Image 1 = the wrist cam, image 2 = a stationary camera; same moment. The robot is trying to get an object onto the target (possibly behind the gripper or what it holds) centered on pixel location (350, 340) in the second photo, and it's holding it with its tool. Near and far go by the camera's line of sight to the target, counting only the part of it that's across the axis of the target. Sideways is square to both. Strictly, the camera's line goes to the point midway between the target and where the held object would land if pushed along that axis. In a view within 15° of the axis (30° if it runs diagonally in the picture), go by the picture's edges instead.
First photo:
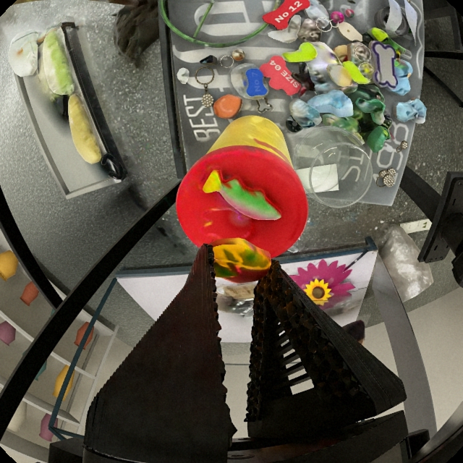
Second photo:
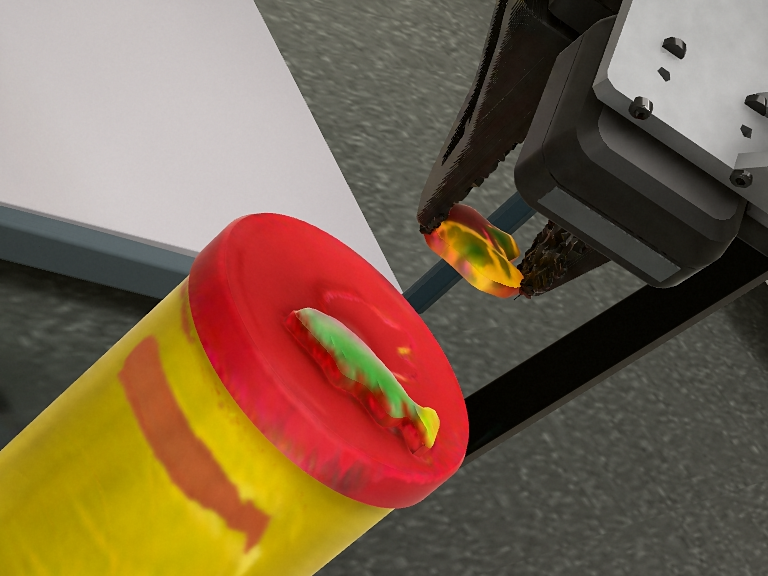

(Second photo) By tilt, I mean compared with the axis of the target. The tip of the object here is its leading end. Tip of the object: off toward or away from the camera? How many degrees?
Away, 2.7°
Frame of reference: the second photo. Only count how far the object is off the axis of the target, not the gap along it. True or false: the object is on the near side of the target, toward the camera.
True
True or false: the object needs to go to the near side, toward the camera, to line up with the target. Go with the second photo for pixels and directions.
False
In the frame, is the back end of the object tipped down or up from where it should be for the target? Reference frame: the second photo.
up
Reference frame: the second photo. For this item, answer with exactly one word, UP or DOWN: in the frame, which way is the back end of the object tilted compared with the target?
UP
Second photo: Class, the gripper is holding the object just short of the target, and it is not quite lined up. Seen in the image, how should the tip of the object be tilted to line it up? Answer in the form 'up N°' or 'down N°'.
up 3.1°
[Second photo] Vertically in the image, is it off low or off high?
Low
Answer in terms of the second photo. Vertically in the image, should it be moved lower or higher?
Higher
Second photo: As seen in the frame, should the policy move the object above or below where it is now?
Above
